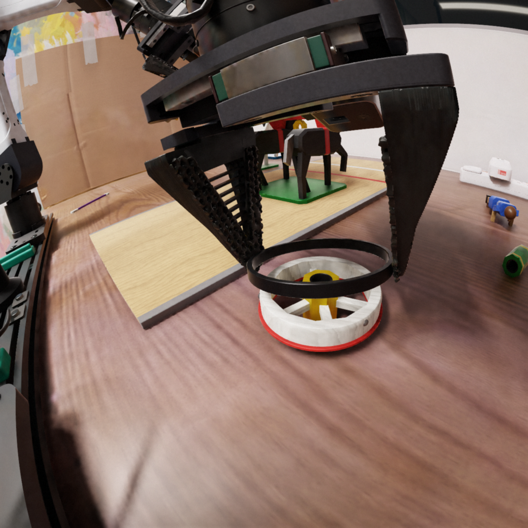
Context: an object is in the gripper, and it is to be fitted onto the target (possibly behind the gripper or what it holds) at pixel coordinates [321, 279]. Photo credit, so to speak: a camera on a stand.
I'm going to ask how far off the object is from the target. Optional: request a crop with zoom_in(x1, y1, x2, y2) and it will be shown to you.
zoom_in(160, 130, 410, 380)
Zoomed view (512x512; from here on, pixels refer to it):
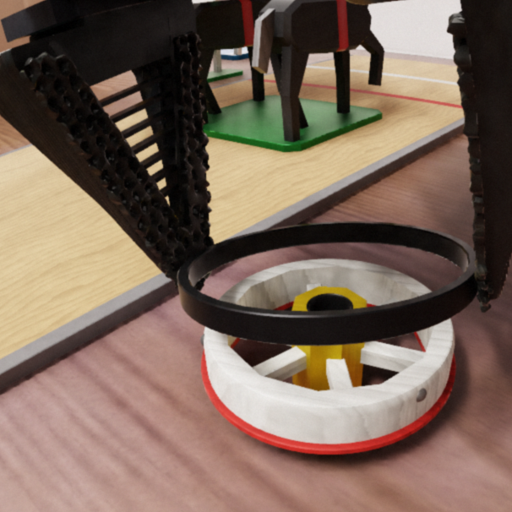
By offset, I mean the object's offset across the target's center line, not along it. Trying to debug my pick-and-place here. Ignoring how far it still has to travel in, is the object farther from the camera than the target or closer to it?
Closer
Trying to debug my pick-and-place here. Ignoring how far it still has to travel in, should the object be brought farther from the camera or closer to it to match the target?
Farther
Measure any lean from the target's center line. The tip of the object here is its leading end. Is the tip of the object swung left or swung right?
It's swung right.
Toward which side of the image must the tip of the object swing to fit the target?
Left
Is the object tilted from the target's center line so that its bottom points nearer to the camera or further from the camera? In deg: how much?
12 degrees nearer
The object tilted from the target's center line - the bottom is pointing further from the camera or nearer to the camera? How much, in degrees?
12 degrees nearer
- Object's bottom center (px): [328, 280]
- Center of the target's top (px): [329, 306]
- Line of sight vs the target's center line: 56 degrees
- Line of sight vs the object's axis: 71 degrees
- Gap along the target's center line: 9.2 mm
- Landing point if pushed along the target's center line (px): [328, 311]
